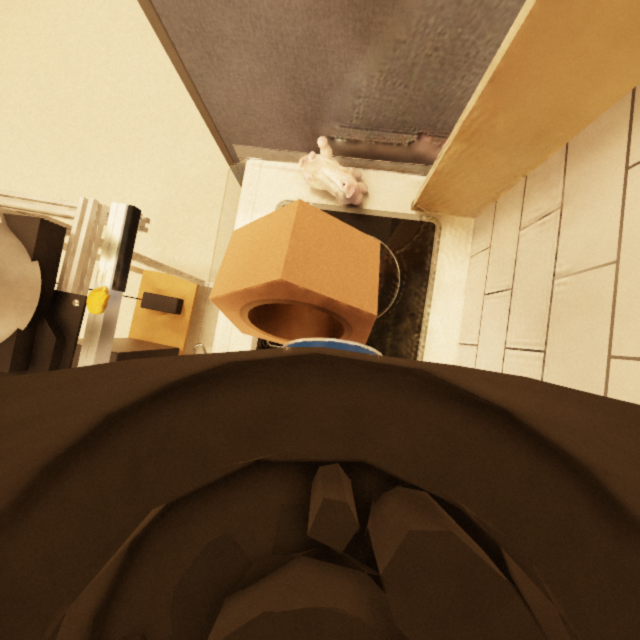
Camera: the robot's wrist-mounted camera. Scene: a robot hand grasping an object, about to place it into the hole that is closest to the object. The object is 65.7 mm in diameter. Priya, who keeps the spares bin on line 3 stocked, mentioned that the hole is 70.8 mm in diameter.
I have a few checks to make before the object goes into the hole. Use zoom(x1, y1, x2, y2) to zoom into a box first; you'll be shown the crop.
zoom(230, 90, 610, 470)
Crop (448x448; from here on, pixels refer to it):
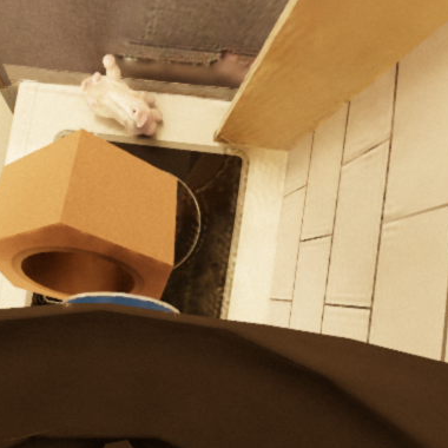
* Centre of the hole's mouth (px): [78, 278]
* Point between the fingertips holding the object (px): [111, 407]
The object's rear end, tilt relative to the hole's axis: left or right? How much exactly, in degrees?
Right, 1.3°
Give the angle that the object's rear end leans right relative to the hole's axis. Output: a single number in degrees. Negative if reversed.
1.3
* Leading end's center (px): [119, 313]
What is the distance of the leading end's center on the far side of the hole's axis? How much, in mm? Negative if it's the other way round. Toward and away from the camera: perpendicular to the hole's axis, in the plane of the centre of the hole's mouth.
-13
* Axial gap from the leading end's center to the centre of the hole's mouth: 21 mm
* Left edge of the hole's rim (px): [21, 270]
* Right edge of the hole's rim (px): [134, 287]
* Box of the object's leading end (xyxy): [61, 291, 181, 328]
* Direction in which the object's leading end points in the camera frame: [0.11, -0.90, 0.42]
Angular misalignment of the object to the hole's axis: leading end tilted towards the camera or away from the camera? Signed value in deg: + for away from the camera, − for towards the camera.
1.4
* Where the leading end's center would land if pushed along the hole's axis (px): [124, 278]
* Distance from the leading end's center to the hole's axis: 30 mm
